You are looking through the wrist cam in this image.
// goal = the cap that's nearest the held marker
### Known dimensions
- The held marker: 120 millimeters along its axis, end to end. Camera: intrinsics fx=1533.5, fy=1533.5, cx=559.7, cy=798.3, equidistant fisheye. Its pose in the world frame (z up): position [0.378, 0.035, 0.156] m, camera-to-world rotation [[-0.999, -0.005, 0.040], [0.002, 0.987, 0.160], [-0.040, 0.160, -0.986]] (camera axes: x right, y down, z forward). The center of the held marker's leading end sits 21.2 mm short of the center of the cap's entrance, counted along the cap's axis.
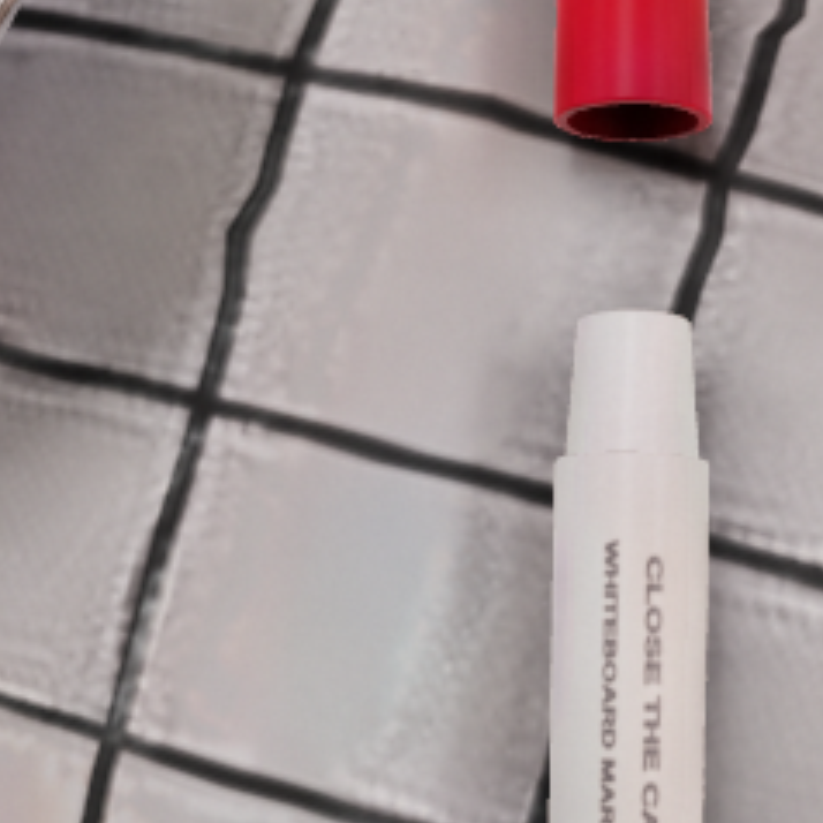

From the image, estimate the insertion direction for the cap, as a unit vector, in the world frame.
[0.00, -1.00, 0.00]
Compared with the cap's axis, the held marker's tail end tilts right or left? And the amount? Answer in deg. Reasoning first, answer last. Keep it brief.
Leading end at (633, 321)
30 mm back along its center line: (629, 625)
If it were straight, that would be at (633, 625)
The difference has a component of 4.4 px left
At about 10.29 px/mm, that's 4.4 / 10.29 = 0.4 mm
Its tail end leans asin(0.4 / 30) = 1° that way, so its leading end points right
Final answer: 1 degree left
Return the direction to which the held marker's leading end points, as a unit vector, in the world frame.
[-0.01, -1.00, -0.08]
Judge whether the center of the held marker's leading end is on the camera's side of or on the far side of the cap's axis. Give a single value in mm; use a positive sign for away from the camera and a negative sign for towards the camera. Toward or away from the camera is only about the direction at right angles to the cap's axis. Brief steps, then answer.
Leading end at (633, 321), cap at (633, 121)
Gap along the axis ≈ 21.2 mm
Pushed straight in, it lands at (632, 115)
Its miss has a component of 6.4 px towards the camera
Scale that way ≈ 2.7 px/mm
Offset = 6.4 / 2.7 = 2.4 mm
Final answer: -2.4
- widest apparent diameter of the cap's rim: 134 px
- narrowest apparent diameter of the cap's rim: 36 px
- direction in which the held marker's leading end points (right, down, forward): [0.02, -1.00, -0.08]
